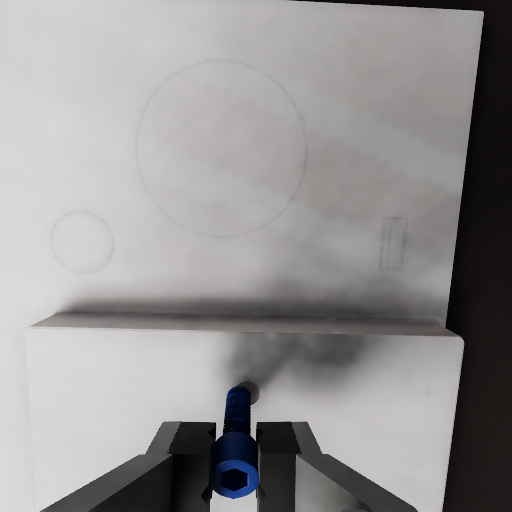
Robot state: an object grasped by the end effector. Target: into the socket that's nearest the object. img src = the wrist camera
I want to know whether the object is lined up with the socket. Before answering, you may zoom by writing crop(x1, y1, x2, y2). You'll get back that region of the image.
crop(180, 360, 330, 510)
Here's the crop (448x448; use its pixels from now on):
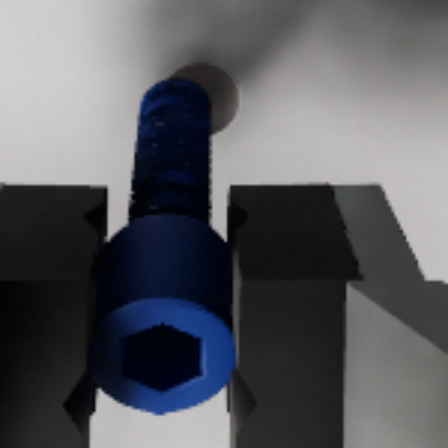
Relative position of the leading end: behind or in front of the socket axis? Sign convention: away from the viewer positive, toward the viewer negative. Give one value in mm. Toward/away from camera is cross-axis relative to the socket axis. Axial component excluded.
-0.1
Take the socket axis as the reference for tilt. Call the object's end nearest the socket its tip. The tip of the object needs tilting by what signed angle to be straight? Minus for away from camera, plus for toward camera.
-7°
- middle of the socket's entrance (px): [200, 100]
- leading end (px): [175, 104]
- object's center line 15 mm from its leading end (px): [169, 217]
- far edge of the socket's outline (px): [198, 136]
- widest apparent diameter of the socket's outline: 77 px
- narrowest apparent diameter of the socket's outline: 71 px
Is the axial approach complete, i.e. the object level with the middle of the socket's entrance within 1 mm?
yes
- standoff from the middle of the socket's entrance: 1.0 mm
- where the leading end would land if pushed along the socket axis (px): [175, 99]
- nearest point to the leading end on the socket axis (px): [200, 106]
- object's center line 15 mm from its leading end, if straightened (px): [169, 200]
